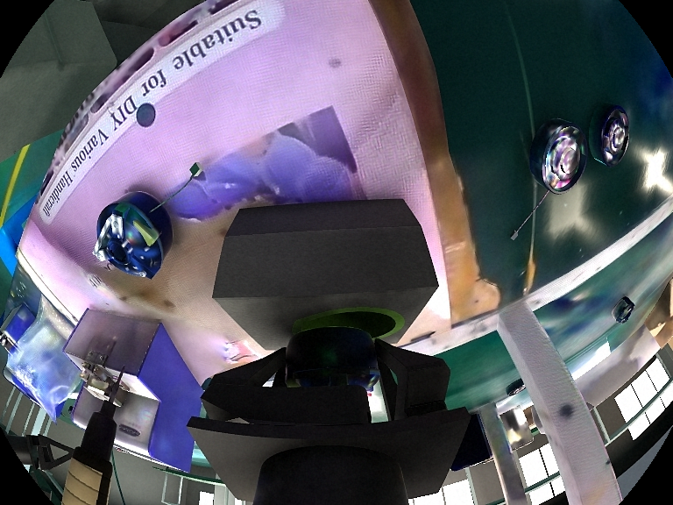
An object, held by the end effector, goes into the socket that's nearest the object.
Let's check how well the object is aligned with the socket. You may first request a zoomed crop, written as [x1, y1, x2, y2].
[190, 210, 430, 450]
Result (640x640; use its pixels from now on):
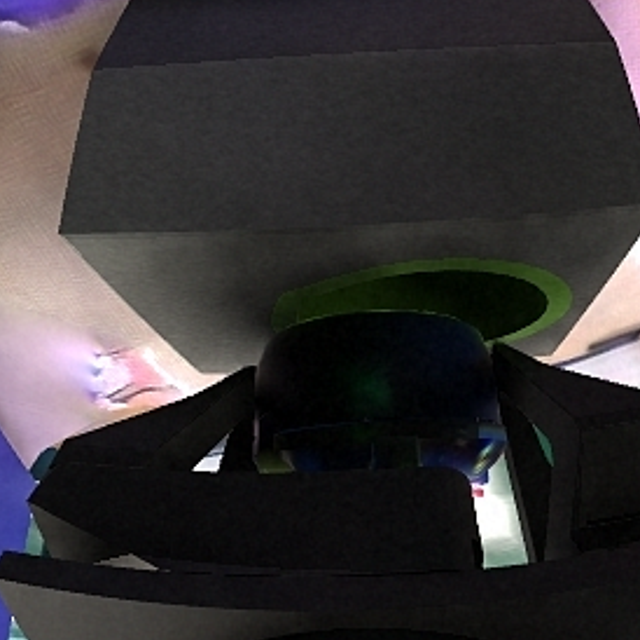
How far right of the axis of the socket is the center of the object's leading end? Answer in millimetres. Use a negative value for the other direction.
-13.1
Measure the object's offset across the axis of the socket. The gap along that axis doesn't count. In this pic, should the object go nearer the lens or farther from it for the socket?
Nearer
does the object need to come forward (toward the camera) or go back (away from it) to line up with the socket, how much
forward, 6.7 mm
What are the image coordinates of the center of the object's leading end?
[373, 339]
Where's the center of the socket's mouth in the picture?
[422, 318]
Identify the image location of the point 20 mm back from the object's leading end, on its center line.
[377, 413]
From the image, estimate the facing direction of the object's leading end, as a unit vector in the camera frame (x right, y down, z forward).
[-0.06, -0.83, 0.56]
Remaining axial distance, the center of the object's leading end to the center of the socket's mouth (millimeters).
2.8 mm
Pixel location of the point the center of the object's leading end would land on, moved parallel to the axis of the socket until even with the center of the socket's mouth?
[373, 329]
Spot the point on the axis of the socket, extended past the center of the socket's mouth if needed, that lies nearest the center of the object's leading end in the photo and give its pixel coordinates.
[423, 329]
